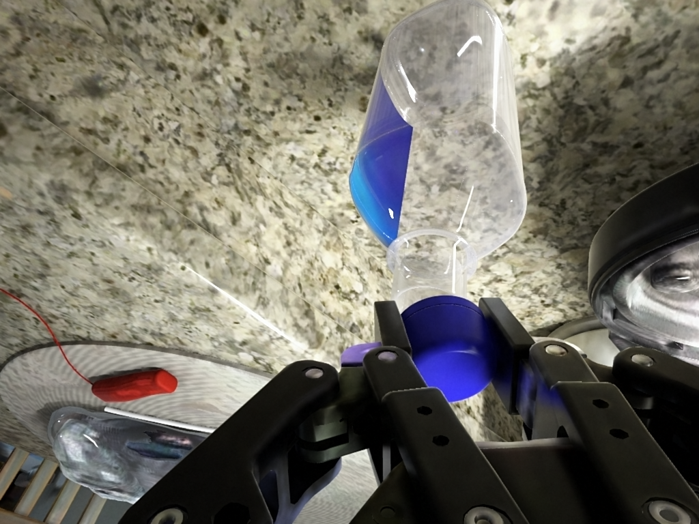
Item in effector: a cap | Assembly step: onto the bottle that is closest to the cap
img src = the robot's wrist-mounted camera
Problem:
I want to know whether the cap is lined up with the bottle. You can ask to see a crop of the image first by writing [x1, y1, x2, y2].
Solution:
[340, 240, 510, 410]
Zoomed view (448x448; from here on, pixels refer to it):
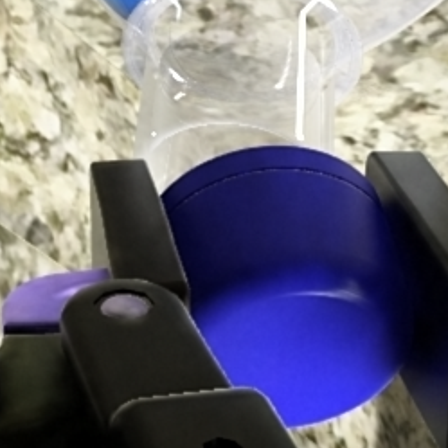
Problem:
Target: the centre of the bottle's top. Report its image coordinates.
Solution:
(230, 178)
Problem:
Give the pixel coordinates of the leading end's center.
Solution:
(261, 234)
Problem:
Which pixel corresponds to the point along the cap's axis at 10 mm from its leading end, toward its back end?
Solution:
(275, 295)
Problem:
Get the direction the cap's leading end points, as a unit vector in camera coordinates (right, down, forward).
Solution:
[-0.03, -0.61, 0.79]
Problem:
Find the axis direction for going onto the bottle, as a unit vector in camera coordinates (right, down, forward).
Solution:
[0.17, -0.74, 0.65]
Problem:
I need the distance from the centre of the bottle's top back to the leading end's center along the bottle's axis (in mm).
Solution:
6.2
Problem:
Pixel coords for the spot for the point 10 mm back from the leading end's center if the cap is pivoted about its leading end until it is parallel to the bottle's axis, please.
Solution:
(256, 304)
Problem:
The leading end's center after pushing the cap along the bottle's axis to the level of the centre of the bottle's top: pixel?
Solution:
(263, 193)
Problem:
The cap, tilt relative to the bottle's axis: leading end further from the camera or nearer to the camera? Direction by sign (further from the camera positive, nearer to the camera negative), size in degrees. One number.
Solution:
+10.1
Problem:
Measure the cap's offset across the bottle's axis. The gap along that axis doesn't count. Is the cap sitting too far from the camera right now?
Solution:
Yes
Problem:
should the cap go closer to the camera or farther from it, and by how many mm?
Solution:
closer to the camera, 2.6 mm
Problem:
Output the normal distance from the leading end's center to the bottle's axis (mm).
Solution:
4.9
